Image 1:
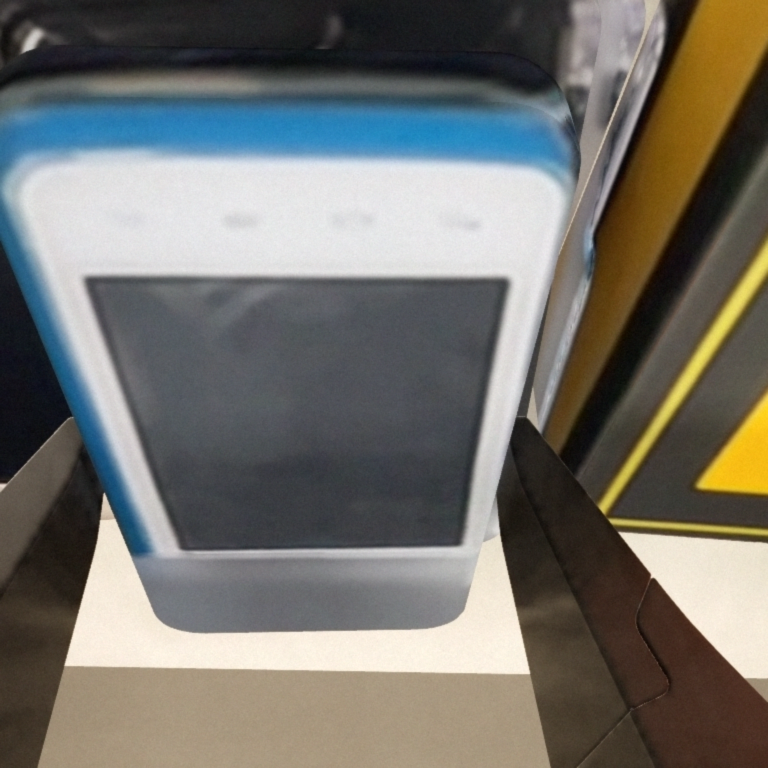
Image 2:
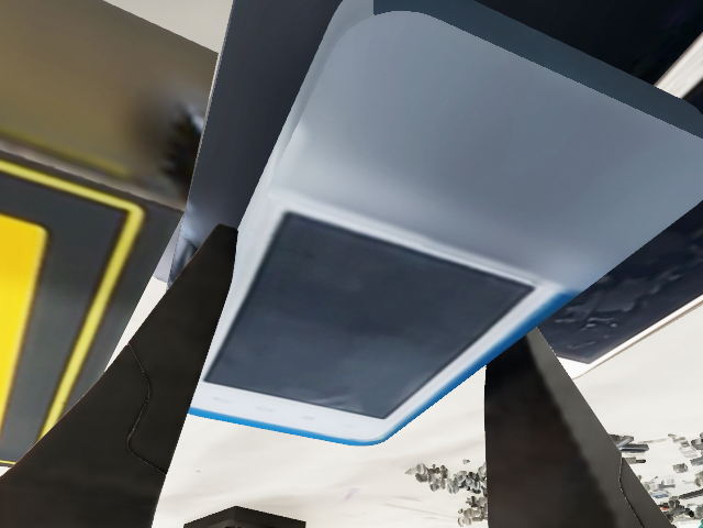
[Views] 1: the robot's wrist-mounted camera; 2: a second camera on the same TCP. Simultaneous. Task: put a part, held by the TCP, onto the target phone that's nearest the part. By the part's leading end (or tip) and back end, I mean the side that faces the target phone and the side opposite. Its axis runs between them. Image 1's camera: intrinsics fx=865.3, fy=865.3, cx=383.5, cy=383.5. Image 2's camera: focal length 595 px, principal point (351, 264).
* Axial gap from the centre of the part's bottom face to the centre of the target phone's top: 18 mm
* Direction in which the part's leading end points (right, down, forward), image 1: [-0.03, -0.78, 0.62]
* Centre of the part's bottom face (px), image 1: (302, 411)
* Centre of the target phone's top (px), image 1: (326, 362)

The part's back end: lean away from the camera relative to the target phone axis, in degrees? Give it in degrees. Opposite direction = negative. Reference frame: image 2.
-1

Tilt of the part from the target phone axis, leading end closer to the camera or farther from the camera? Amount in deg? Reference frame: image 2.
1° farther
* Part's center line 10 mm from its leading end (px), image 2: (371, 322)
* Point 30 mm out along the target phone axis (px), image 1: (317, 509)
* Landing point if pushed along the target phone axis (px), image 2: (369, 220)
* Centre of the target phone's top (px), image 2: (375, 190)
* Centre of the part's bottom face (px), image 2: (371, 282)

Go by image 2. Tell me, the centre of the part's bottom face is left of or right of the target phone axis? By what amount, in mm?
2 mm left

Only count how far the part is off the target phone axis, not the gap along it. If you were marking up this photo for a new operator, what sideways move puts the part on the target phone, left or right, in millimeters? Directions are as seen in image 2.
Right, 2 mm
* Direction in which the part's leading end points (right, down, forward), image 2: [0.03, -0.79, 0.62]

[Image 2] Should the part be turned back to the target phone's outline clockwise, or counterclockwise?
counterclockwise

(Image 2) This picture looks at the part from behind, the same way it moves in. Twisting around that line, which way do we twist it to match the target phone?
Counterclockwise.
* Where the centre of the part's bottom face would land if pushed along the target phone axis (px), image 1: (309, 327)

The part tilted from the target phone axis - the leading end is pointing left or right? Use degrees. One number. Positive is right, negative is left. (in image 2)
2

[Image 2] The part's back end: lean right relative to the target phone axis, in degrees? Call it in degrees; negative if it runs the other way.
-2
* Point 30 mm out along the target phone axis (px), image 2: (381, 306)

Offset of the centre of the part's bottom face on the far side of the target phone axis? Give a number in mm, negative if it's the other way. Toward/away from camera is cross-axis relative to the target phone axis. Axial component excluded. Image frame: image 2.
10

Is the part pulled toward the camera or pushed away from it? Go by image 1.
pulled

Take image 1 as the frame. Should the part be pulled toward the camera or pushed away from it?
pushed

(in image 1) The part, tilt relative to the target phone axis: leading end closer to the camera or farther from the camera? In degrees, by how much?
0°

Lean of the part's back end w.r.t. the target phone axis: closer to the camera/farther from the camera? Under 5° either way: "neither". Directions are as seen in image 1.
neither
